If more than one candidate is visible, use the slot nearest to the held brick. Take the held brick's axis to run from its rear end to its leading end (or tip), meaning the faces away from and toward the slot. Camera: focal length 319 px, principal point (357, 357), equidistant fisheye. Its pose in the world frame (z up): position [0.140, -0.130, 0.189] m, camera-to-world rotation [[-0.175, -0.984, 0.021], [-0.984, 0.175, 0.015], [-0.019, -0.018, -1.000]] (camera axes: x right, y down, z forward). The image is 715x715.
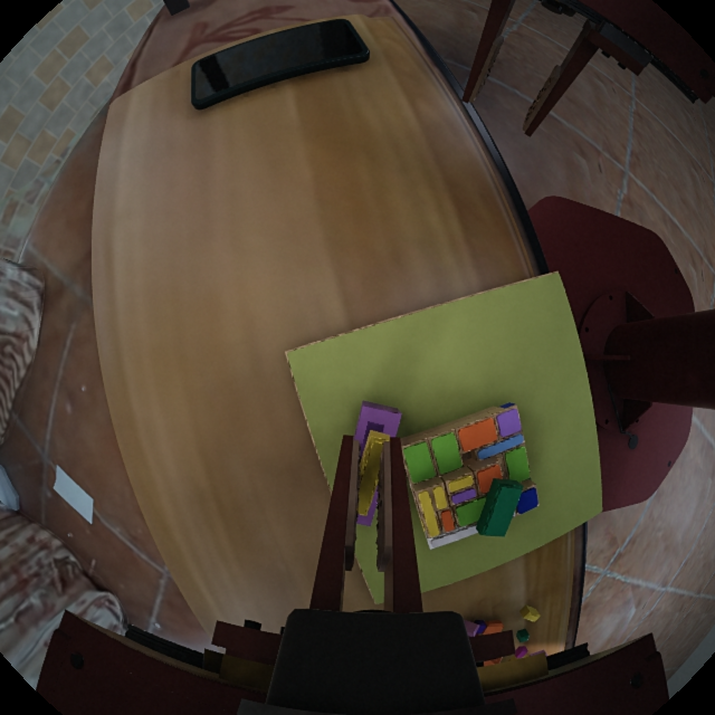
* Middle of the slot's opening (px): (368, 452)
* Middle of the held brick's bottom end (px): (368, 469)
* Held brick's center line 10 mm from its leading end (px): (368, 478)
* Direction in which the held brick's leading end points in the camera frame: [0.02, 0.00, 1.00]
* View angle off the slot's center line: 16 deg
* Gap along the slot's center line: 43 mm
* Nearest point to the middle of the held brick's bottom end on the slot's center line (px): (370, 481)
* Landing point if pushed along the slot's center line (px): (367, 443)
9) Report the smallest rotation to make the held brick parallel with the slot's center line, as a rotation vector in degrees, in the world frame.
[0, 1, 0]
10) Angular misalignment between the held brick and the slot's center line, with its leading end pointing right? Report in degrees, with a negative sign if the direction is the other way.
0
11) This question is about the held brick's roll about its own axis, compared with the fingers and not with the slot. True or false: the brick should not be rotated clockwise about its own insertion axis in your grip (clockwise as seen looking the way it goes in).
True
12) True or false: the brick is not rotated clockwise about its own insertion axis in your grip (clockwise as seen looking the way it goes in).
False
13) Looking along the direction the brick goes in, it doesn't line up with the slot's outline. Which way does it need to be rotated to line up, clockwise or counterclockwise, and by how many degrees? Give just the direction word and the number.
counterclockwise 3
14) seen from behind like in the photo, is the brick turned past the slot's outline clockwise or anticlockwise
clockwise
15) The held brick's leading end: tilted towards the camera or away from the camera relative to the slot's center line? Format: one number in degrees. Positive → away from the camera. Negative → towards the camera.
-1
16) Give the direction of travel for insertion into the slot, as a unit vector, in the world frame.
[0.00, 0.00, -1.00]
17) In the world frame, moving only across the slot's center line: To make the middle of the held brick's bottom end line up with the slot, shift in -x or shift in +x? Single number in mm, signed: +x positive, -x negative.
-5
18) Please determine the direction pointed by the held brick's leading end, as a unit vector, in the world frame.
[0.02, -0.01, -1.00]
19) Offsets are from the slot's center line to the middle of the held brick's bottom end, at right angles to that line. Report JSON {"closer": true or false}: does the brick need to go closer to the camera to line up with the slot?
{"closer": false}
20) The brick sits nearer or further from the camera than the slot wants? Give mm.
Nearer, 5 mm.
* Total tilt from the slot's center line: 1 deg
